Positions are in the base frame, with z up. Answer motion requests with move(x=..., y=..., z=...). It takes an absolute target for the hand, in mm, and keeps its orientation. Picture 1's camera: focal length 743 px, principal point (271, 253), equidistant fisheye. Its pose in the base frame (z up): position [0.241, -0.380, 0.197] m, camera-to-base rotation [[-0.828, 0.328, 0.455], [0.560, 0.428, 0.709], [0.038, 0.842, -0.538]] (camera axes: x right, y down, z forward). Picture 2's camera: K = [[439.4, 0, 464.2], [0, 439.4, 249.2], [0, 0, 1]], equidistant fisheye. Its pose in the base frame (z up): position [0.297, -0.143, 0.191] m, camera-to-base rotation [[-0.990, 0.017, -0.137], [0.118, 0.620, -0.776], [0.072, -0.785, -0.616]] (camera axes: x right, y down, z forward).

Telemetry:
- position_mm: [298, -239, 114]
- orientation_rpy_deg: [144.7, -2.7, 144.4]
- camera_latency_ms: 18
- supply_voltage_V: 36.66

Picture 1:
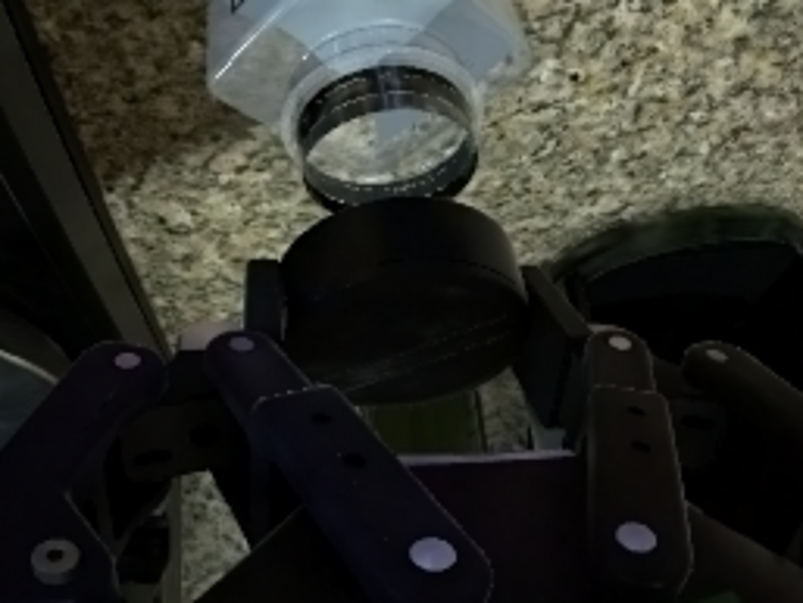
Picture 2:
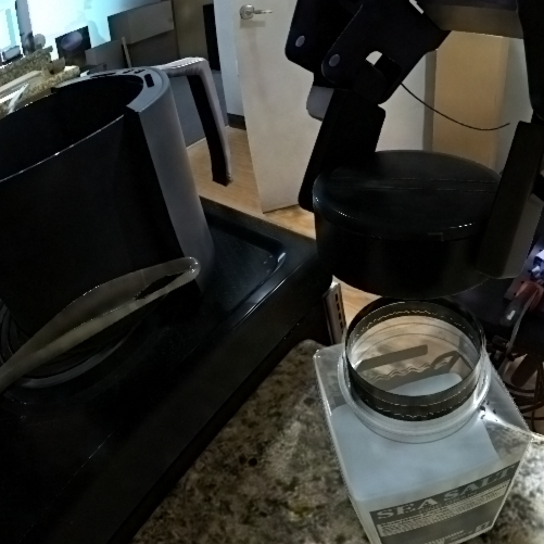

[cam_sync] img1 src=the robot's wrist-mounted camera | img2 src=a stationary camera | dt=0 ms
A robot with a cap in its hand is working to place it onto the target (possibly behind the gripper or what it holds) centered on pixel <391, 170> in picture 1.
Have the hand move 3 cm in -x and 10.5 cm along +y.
move(x=268, y=-134, z=114)

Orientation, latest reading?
[144.7, -2.7, 144.4]
